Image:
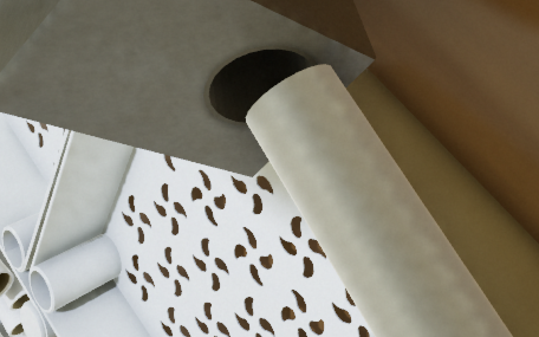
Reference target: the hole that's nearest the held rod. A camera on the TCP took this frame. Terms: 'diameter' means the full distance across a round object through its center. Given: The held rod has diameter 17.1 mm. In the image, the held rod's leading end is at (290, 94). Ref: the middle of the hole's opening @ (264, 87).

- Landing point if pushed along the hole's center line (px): (285, 75)
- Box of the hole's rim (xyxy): [208, 49, 316, 123]
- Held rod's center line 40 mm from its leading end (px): (421, 300)
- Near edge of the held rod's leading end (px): (292, 74)
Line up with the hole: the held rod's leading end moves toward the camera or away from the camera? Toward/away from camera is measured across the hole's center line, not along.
Away
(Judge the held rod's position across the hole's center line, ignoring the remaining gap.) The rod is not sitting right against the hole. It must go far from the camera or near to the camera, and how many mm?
Far from the camera, by 1.7 mm.
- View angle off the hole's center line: 48.0 degrees
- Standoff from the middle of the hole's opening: 4.8 mm
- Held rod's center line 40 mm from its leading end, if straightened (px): (347, 317)
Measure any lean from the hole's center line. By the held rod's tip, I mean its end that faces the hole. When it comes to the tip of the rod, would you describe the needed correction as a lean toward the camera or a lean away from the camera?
Away
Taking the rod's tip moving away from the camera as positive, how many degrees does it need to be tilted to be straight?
21.5°
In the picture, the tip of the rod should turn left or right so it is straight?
right
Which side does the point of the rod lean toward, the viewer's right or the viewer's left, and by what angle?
The viewer's left, 17.1°
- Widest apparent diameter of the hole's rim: 109 px
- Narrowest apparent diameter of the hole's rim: 70 px
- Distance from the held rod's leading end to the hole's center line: 4.5 mm
